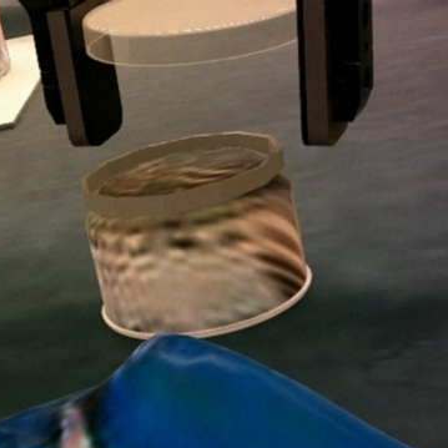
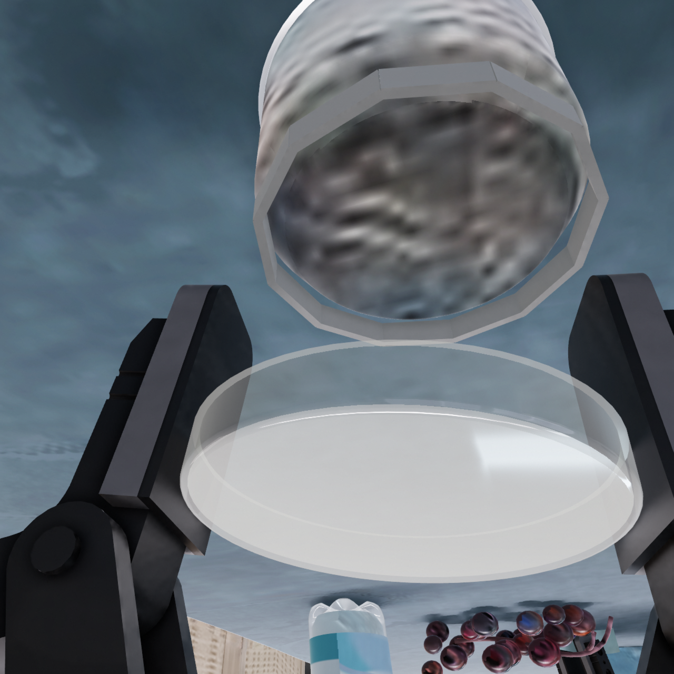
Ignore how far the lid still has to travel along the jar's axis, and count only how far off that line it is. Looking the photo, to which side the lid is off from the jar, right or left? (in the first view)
Right

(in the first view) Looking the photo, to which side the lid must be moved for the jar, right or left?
Left

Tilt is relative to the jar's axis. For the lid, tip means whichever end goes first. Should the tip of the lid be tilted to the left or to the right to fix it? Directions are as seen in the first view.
The tip should be tilted to the right.

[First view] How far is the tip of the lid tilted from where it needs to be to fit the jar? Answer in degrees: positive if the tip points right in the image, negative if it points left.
-4.8°

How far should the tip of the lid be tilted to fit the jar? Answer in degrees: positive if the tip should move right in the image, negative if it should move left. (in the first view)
+4.8°

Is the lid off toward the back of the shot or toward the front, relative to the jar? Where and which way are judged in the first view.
Toward the back

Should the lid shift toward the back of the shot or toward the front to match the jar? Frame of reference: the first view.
Toward the front

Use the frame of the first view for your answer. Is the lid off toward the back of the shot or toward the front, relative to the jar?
Toward the back

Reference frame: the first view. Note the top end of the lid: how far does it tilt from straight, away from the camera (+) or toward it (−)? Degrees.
-2.6°
